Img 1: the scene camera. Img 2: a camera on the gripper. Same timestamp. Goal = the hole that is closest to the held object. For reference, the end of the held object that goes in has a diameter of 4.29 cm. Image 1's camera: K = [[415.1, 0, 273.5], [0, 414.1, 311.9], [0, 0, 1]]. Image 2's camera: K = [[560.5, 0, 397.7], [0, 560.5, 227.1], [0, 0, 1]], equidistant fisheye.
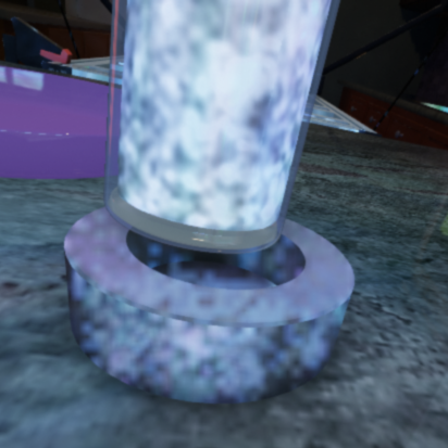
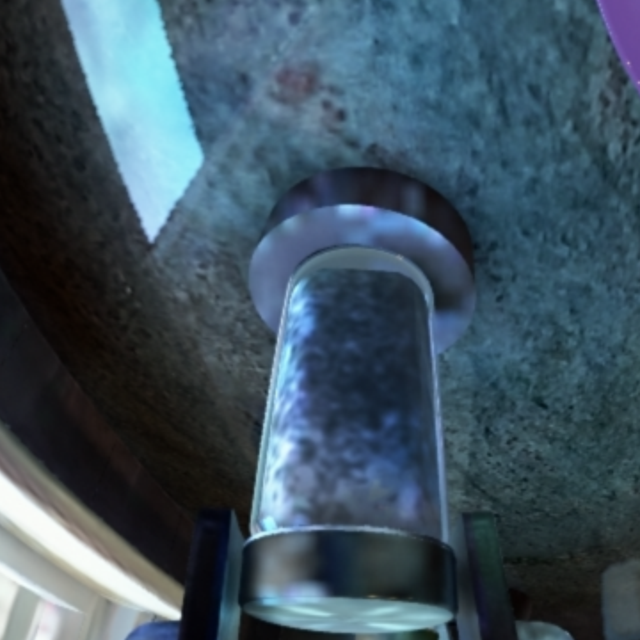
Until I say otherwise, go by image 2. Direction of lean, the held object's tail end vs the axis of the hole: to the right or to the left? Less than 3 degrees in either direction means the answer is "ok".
Right

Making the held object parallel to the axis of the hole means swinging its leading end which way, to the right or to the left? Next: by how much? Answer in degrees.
5 degrees right

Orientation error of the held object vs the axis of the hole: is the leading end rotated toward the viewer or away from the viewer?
Toward

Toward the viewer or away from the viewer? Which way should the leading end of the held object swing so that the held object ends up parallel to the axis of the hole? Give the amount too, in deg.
2 degrees away

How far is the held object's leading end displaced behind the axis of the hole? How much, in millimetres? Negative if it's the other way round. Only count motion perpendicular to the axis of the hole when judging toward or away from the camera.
-6.7
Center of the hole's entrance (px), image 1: (219, 244)
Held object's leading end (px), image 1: (195, 223)
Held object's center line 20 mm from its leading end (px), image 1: (208, 139)
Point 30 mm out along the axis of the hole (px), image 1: (235, 118)
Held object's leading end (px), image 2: (359, 294)
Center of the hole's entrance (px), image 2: (359, 300)
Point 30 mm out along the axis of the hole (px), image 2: (347, 378)
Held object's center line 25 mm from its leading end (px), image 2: (356, 363)
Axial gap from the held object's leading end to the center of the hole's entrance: 4.1 mm
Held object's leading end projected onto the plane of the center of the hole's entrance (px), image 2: (361, 284)
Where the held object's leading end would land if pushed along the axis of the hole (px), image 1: (194, 238)

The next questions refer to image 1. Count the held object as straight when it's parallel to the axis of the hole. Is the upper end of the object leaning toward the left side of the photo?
No

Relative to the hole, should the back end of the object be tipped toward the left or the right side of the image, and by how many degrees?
Toward the left side, 3 degrees
